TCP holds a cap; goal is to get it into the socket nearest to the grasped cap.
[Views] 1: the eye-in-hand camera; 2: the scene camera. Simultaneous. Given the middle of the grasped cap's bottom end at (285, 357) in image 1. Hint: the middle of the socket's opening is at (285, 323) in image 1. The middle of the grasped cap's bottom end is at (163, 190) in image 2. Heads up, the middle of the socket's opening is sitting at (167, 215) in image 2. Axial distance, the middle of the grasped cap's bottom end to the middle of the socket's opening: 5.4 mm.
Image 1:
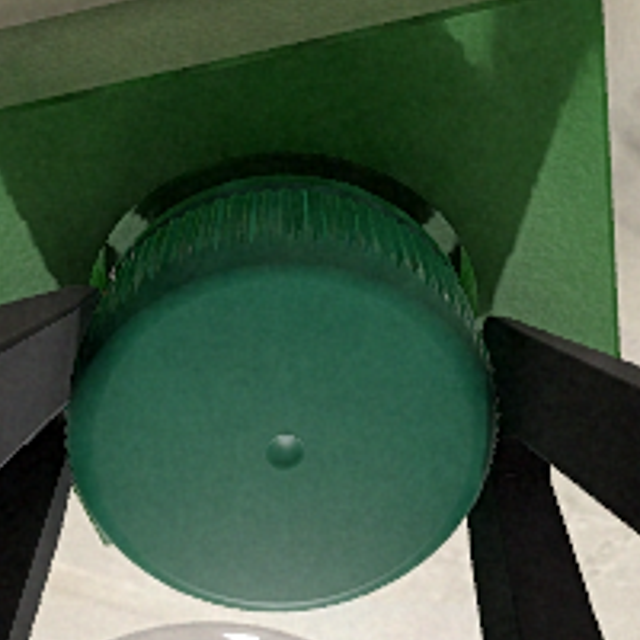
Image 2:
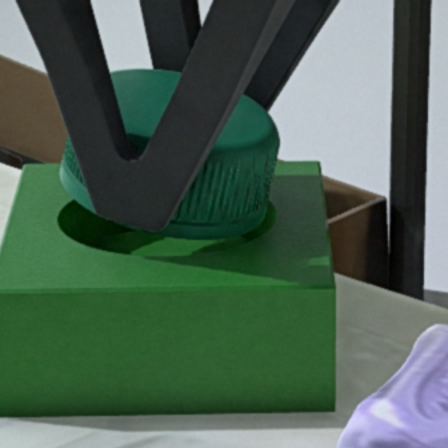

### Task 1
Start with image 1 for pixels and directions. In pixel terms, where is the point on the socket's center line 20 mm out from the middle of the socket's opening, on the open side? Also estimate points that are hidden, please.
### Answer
(285, 448)
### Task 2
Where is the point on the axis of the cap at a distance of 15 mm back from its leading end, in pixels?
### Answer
(288, 428)
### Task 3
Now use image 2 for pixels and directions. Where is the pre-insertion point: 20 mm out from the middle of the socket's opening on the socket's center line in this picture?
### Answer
(164, 123)
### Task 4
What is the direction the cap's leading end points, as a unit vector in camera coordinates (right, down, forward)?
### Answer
[-0.23, 0.86, 0.45]
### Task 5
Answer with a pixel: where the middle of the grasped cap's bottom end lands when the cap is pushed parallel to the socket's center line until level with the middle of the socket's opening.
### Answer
(164, 215)
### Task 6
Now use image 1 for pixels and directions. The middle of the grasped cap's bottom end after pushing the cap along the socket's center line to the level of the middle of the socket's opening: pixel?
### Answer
(285, 328)
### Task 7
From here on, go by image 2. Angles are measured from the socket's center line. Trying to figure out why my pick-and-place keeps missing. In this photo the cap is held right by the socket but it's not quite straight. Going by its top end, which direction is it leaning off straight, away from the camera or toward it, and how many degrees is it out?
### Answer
Toward the camera, 4.8°
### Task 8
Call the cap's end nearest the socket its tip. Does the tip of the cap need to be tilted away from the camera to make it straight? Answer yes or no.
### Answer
no
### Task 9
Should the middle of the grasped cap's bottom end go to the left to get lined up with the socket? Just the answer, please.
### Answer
no
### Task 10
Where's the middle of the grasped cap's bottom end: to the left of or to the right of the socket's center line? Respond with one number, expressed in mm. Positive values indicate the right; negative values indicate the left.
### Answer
-0.7
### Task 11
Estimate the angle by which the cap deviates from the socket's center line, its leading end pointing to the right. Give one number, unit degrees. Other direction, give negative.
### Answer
-12.5
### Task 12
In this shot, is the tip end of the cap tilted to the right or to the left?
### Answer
It's tilted to the left.
